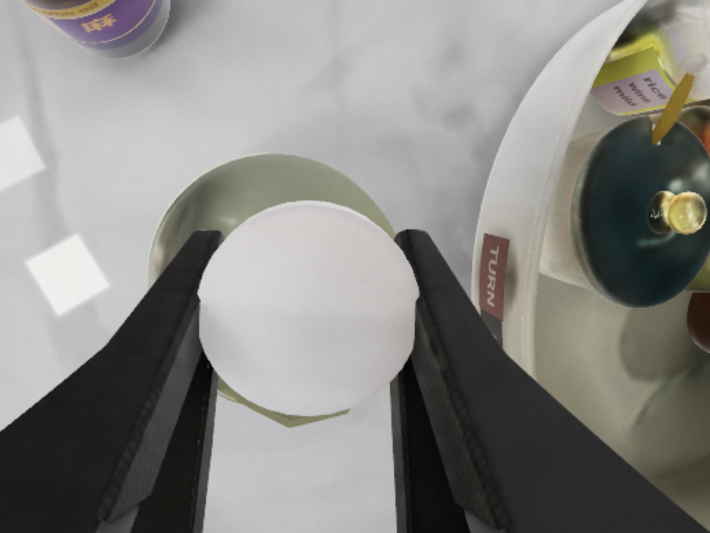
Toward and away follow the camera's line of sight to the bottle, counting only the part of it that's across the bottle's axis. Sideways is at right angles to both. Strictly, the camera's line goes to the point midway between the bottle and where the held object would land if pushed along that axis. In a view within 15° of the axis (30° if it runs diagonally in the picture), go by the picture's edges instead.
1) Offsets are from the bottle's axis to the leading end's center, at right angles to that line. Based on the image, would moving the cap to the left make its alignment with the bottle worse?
No
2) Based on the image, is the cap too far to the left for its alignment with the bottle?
No
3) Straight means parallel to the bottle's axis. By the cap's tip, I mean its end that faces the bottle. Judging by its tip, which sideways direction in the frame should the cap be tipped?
Left
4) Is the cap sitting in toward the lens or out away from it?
in
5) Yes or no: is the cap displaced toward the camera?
Yes
